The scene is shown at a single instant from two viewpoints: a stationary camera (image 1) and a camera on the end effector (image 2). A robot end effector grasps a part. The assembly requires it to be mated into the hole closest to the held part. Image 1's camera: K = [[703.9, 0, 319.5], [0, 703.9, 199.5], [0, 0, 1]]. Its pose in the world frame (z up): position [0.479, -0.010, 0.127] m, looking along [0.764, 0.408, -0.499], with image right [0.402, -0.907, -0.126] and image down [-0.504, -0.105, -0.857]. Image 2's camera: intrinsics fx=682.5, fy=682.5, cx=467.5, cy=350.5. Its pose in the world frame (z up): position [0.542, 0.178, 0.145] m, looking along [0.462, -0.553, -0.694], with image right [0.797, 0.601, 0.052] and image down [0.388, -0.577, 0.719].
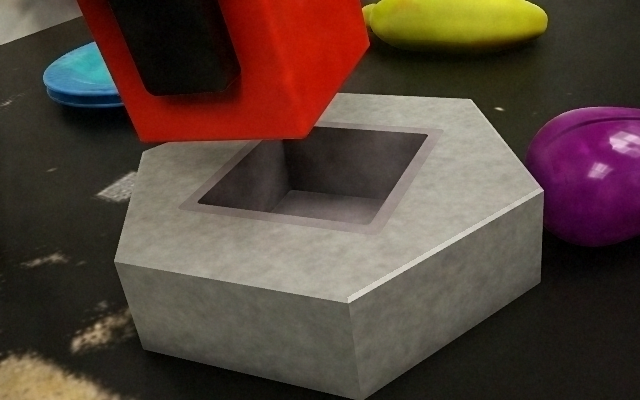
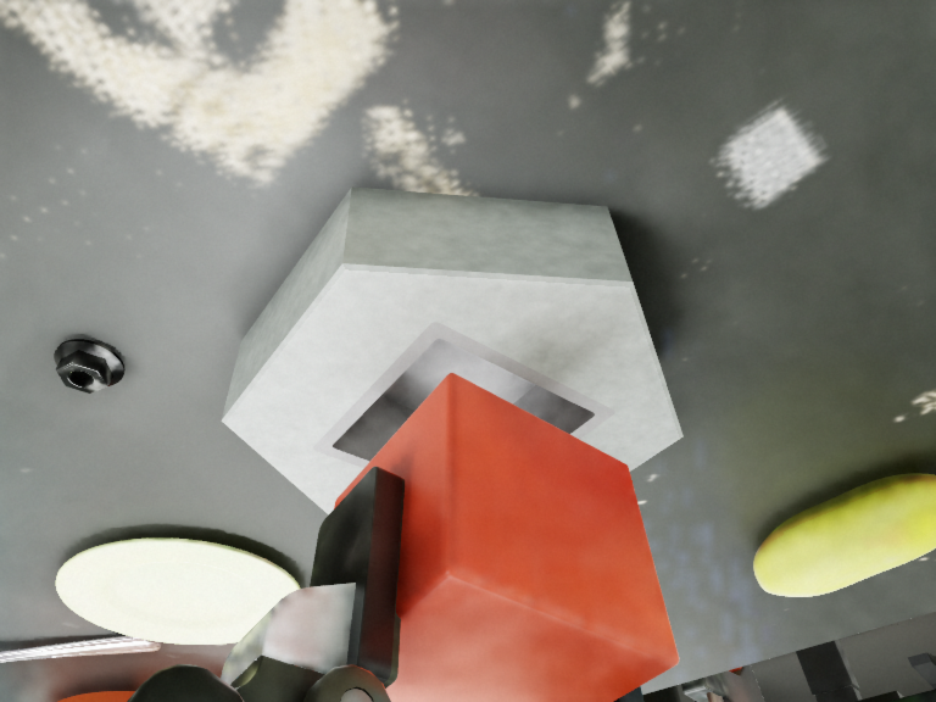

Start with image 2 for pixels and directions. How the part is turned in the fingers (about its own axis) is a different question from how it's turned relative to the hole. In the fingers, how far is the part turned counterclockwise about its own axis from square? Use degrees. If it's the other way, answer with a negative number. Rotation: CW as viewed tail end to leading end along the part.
1
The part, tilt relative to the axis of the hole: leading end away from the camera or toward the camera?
Away
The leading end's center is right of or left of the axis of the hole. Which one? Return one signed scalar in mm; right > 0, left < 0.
3.2
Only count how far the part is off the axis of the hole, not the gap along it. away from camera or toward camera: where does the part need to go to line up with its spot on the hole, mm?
away from camera, 11.5 mm
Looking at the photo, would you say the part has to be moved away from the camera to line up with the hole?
Yes
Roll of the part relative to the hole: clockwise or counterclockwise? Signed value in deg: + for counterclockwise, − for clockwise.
1
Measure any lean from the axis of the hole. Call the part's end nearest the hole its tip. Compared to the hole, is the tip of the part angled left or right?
Right.
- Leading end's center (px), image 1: (260, 93)
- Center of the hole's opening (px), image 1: (317, 167)
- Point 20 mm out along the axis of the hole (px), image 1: (307, 98)
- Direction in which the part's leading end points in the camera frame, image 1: [0.25, 0.80, 0.54]
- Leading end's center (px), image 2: (479, 481)
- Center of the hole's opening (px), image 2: (462, 430)
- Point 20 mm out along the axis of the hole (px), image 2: (466, 499)
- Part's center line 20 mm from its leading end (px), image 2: (481, 559)
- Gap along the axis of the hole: 22.9 mm
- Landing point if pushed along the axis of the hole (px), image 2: (473, 401)
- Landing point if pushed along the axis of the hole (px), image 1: (274, 171)
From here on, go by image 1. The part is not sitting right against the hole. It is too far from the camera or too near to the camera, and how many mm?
Too far from the camera, by 1.3 mm.
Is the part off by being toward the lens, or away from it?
Away from the lens, 1.3 mm.
